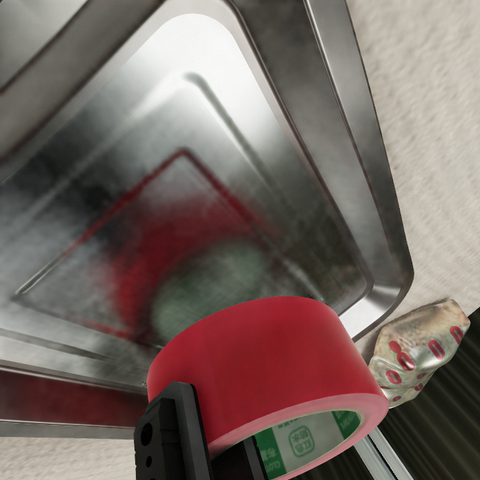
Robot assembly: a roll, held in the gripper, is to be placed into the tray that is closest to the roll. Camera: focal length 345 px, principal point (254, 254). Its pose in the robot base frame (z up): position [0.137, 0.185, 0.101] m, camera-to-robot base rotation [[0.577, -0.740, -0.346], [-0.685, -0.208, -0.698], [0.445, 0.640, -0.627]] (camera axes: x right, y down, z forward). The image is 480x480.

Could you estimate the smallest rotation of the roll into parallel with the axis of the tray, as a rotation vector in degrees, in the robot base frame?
[8, 5, 0]

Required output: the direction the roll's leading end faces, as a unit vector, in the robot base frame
[0.08, -0.14, -0.99]

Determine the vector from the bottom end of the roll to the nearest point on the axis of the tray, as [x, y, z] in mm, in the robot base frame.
[17.6, 22.0, 0.0]

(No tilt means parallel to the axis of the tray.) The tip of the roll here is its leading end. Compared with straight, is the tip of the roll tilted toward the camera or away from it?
The tip is tilted 3.6° away from the camera.

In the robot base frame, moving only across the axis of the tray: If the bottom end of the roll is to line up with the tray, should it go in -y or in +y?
+y

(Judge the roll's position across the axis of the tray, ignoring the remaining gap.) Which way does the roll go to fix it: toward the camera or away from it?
Toward the camera, 28.2 mm.

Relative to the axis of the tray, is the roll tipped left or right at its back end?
Left

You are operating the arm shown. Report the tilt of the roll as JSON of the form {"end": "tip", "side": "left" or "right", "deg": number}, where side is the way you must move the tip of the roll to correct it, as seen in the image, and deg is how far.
{"end": "tip", "side": "left", "deg": 8.4}

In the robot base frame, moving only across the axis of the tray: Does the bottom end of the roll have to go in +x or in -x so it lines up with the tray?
+x

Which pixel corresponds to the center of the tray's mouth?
(229, 320)

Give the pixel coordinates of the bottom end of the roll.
(250, 363)

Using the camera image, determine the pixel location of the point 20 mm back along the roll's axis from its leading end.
(263, 400)

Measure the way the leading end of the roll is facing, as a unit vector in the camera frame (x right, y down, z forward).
[-0.30, -0.66, 0.69]

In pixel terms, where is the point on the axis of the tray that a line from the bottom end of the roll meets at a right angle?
(239, 338)

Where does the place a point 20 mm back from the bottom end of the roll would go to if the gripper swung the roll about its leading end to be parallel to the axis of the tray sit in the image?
(269, 398)

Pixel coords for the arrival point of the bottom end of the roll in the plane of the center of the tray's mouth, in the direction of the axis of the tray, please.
(241, 346)
